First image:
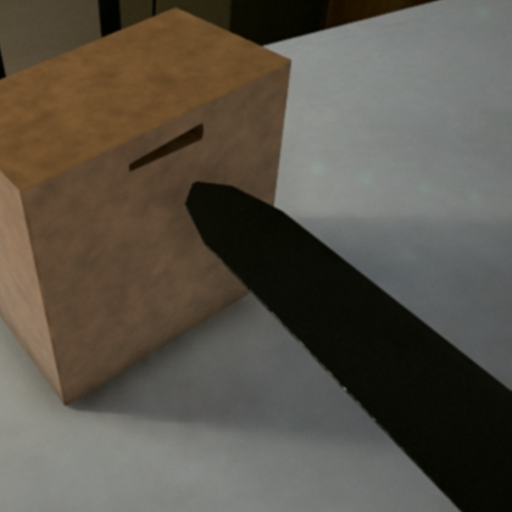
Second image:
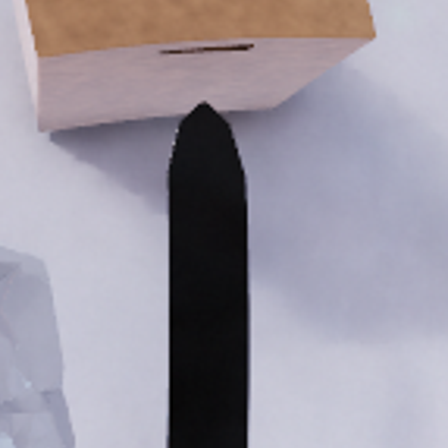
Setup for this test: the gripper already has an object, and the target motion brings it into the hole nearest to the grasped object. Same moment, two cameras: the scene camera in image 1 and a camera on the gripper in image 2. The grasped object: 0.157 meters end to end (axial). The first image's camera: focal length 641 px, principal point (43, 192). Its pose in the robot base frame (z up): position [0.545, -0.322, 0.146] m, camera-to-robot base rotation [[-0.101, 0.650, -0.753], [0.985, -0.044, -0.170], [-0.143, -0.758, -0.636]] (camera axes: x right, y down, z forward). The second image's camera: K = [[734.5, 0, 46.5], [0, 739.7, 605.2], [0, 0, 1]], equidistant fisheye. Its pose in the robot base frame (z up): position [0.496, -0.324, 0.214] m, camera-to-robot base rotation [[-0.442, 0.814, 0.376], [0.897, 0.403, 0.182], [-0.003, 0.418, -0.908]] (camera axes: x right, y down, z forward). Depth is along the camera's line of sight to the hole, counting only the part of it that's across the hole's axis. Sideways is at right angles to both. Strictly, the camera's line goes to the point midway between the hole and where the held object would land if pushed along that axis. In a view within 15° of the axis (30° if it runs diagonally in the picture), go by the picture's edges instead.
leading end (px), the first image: (194, 182)
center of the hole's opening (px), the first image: (167, 151)
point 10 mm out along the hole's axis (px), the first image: (199, 174)
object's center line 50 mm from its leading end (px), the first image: (398, 370)
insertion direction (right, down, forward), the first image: [-0.50, -0.50, 0.71]
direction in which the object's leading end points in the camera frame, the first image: [-0.35, -0.51, 0.79]
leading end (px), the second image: (204, 101)
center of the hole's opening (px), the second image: (205, 50)
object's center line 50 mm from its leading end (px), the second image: (207, 343)
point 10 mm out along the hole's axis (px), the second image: (214, 95)
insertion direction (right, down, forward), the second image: [-0.18, -0.89, -0.41]
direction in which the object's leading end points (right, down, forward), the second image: [-0.02, -0.93, -0.36]
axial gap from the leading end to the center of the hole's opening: 11.2 mm
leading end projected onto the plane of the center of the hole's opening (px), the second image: (193, 51)
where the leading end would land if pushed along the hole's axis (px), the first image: (158, 156)

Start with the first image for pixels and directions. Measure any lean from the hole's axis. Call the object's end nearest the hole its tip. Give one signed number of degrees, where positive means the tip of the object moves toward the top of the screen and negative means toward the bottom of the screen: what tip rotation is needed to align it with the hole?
-4.7

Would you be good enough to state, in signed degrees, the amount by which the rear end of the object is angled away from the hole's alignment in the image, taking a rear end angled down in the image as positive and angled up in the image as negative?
+4.7°

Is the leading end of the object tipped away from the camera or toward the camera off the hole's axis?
away

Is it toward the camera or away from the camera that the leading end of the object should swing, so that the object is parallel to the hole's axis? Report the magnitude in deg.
toward, 8.8°

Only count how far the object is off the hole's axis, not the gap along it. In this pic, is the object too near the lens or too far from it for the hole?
Too near

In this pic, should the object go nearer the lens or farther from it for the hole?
Farther

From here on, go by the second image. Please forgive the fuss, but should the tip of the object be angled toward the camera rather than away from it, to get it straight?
Yes

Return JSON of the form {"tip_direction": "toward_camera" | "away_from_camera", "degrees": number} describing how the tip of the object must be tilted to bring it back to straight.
{"tip_direction": "toward_camera", "degrees": 6.1}
